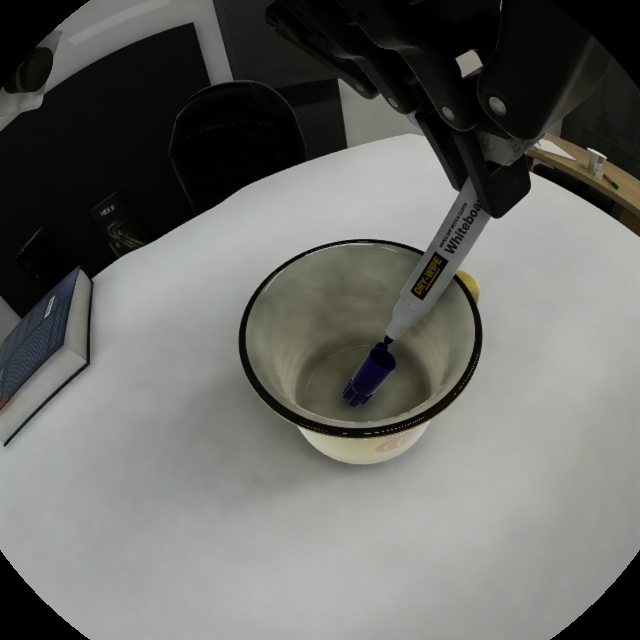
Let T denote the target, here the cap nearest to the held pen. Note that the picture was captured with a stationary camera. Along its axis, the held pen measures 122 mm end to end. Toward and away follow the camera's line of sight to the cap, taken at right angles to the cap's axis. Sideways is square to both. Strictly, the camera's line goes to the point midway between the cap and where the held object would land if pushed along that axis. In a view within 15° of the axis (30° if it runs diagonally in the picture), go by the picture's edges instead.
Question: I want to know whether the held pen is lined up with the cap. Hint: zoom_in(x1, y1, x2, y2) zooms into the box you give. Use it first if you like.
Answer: zoom_in(330, 300, 430, 400)
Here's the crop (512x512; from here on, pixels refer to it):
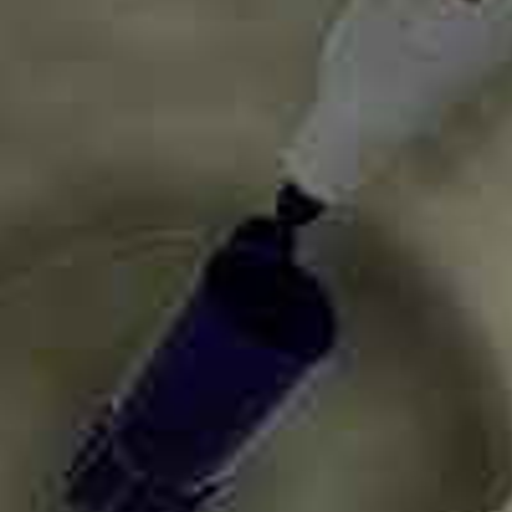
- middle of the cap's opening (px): x=272, y=301
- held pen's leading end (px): x=281, y=228
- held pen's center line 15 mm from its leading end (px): x=358, y=119
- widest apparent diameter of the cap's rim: 130 px
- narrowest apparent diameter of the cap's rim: 83 px
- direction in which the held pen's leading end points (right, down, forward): [-0.33, 0.71, 0.62]
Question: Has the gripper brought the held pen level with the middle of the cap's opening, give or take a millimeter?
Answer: no
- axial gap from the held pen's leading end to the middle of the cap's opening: 0.008 m
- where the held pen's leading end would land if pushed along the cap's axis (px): x=243, y=281
